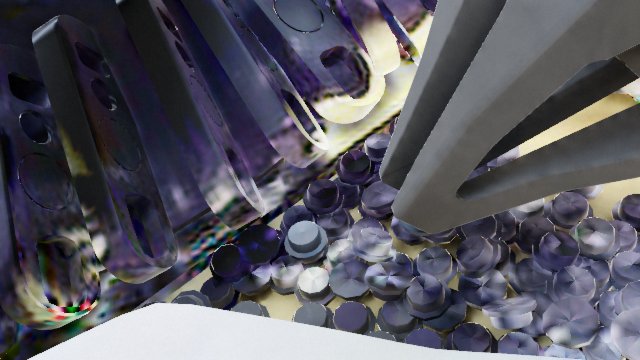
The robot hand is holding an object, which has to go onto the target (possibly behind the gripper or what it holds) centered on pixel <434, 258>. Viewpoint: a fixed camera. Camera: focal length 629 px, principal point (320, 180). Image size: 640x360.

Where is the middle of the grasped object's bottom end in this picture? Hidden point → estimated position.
(423, 216)
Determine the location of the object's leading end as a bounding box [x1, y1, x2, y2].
[398, 198, 448, 236]
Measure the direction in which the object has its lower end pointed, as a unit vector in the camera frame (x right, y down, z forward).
[0.15, 0.70, 0.70]
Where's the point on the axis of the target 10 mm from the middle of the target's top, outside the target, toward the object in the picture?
(431, 236)
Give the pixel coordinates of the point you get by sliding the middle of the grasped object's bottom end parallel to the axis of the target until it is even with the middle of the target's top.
(428, 259)
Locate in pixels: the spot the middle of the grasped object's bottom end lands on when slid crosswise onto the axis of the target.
(429, 215)
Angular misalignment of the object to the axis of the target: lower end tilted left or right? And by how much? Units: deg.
left, 2°
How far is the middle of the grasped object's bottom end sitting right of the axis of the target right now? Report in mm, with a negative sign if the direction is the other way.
-1.6
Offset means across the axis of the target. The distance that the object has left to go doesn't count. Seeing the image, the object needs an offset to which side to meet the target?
The right
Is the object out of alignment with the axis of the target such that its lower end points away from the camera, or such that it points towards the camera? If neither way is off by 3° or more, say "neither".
neither
